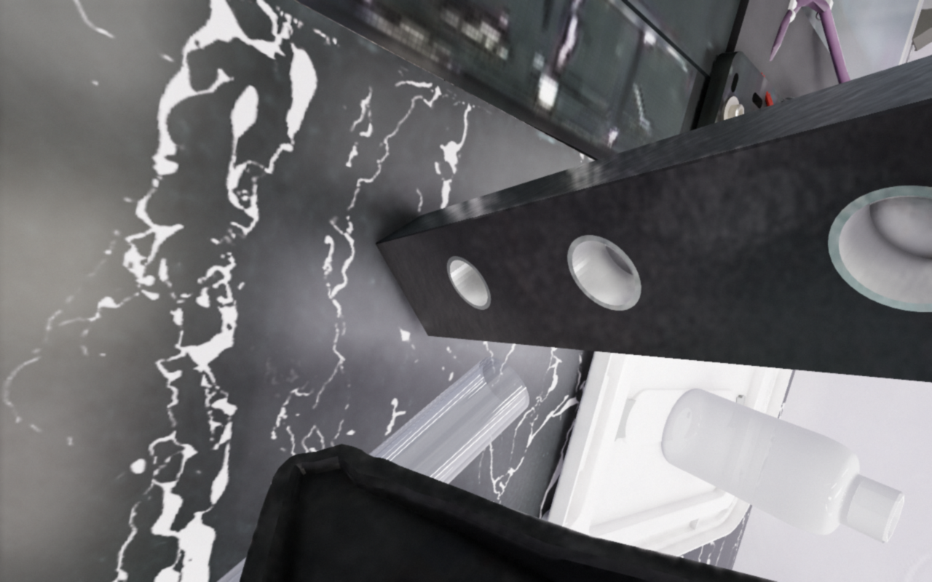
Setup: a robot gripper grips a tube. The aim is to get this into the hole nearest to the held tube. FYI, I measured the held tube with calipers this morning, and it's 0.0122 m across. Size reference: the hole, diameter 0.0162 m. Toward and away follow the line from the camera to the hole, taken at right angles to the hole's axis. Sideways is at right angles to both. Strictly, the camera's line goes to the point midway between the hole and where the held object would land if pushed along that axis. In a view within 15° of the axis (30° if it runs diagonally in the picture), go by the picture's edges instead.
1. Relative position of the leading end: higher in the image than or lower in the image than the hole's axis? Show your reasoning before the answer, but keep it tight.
Leading end at [503, 384], hole at [602, 273]
Gap along the axis ≈ 34.4 mm
Pushed straight in, it lands at [611, 288]
Its miss has a component of 17.2 px toward the bottom of the picture
Scale that way ≈ 4.67 px/mm
Offset = 17.2 / 4.67 = 3.7 mm
Answer: Lower
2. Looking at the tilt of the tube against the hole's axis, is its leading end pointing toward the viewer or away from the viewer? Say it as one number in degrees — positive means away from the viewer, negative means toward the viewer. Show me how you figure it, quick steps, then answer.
If it were straight, the tube would be seen about 65° from end-on
It's seen about 60° from end-on
Its rear end leans 65 - 60 = 5° toward the viewer, so its leading end points away from the viewer
Answer: 5
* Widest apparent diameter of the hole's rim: 76 px
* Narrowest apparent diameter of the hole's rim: 49 px
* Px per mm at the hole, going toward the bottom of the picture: 4.7
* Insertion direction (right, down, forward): [0.71, -0.52, 0.46]
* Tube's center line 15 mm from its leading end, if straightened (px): [444, 436]
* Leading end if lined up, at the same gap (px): [492, 367]
